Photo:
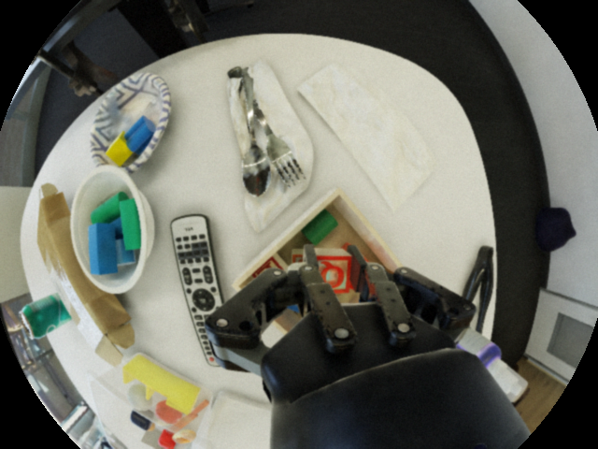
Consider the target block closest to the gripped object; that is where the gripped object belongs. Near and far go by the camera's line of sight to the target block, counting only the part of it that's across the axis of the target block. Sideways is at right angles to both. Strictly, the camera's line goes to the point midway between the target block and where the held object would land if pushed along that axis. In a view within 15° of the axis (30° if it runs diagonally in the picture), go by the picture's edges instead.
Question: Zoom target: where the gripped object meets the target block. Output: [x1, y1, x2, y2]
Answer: [270, 210, 370, 310]
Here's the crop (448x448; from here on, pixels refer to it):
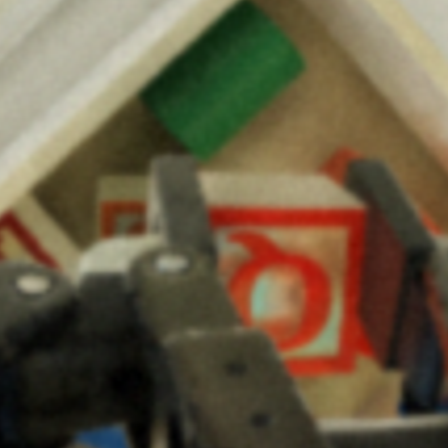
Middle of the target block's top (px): (163, 262)
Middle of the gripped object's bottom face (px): (247, 248)
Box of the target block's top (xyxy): [96, 198, 230, 323]
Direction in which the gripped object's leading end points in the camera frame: [-0.05, -0.07, 1.00]
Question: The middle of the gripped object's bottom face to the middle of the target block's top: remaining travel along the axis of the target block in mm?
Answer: Hard to tell at this size: roughly 31 to 54 mm. A closer look would help.
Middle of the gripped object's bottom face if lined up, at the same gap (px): (178, 309)
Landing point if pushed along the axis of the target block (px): (222, 210)
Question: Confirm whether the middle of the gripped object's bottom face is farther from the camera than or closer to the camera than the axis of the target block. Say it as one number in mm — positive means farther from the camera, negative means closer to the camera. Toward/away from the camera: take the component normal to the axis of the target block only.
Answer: -5
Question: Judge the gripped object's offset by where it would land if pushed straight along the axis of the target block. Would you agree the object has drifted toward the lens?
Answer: Yes
